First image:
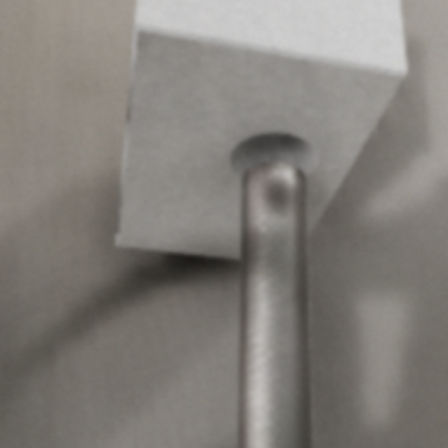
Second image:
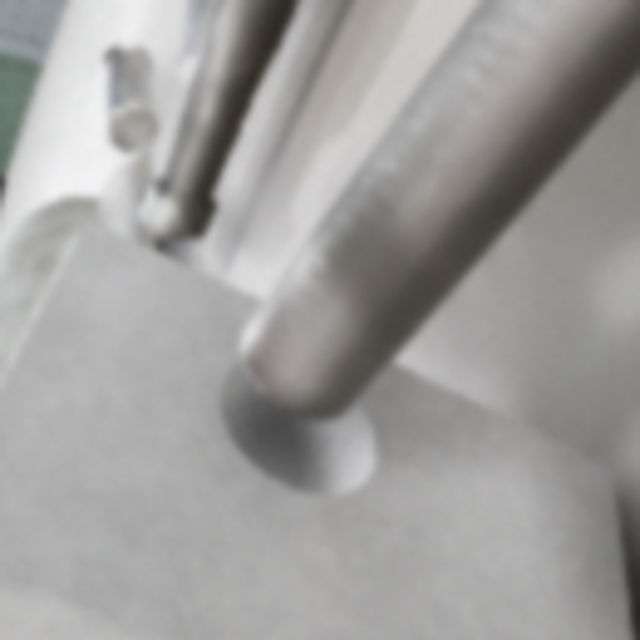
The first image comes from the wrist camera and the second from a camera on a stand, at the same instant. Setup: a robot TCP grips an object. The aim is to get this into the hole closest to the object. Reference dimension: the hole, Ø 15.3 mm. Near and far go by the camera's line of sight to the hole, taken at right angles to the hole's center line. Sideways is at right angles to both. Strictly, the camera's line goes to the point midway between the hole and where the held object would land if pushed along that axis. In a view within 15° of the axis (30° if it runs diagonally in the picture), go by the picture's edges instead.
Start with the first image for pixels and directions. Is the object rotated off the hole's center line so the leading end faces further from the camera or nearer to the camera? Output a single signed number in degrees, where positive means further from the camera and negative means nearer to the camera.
-3
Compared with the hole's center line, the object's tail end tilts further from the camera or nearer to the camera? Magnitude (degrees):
3° further
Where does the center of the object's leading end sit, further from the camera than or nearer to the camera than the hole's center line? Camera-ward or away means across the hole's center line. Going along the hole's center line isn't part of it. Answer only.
Nearer
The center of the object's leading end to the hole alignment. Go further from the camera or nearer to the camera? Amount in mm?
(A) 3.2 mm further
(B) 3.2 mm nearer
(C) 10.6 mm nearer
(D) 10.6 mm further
A
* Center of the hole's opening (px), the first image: (273, 160)
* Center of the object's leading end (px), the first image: (274, 177)
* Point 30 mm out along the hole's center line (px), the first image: (274, 318)
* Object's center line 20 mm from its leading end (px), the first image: (274, 287)
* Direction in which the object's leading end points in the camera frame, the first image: [0.00, -0.93, 0.36]
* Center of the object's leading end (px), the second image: (295, 372)
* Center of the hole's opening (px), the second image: (300, 421)
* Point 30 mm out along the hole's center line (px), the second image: (494, 162)
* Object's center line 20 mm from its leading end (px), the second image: (433, 197)
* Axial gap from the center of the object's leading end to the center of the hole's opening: 5.6 mm
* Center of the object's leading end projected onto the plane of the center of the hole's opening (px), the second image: (266, 413)
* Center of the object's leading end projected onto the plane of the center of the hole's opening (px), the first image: (274, 149)
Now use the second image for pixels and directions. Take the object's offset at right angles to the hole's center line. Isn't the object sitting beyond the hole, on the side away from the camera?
No
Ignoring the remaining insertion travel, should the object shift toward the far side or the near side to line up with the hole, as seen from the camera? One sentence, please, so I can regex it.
It should shift toward the far side.
